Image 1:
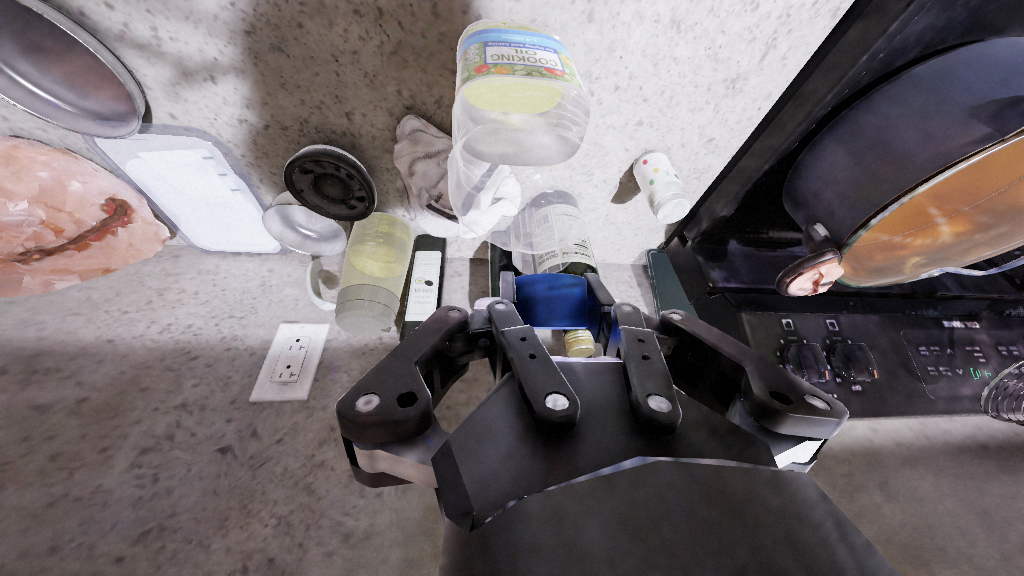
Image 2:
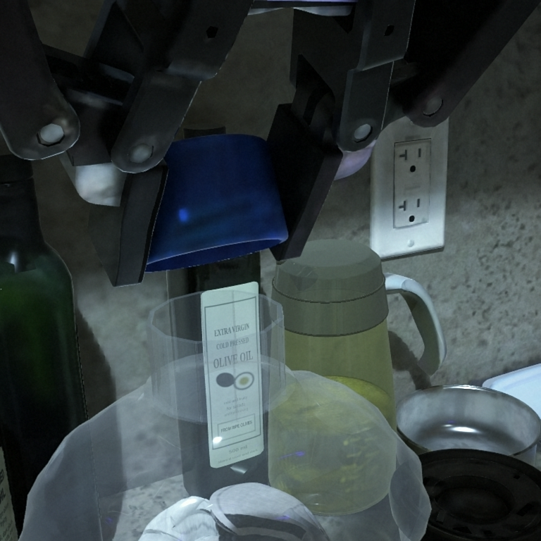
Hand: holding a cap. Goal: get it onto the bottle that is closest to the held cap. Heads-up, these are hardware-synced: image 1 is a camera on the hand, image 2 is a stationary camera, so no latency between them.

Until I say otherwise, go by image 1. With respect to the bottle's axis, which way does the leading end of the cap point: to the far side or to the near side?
Near side

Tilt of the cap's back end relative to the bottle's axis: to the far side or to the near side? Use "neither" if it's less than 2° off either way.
Far side

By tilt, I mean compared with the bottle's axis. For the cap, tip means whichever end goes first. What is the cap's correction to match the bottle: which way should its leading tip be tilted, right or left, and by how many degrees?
Left, 7.8 degrees

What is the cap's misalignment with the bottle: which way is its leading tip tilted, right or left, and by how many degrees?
Right, 7.8 degrees

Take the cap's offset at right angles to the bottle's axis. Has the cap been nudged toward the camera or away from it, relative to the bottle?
Away from it

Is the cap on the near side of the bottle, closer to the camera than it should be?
No

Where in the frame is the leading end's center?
(547, 280)

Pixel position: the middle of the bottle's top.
(543, 257)

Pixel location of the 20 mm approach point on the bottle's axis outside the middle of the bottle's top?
(547, 285)

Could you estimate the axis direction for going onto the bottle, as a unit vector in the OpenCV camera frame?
[-0.06, -0.83, 0.56]

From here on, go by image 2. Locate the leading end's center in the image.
(209, 256)

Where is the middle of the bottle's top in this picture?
(215, 314)

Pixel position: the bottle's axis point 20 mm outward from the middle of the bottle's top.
(211, 241)

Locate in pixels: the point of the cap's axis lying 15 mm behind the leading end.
(197, 199)

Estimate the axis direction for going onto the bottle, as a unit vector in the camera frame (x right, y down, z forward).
[0.03, 0.94, 0.33]

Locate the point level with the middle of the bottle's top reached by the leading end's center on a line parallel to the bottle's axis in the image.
(212, 314)

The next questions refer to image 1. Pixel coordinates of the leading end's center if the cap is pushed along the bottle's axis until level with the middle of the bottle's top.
(544, 258)
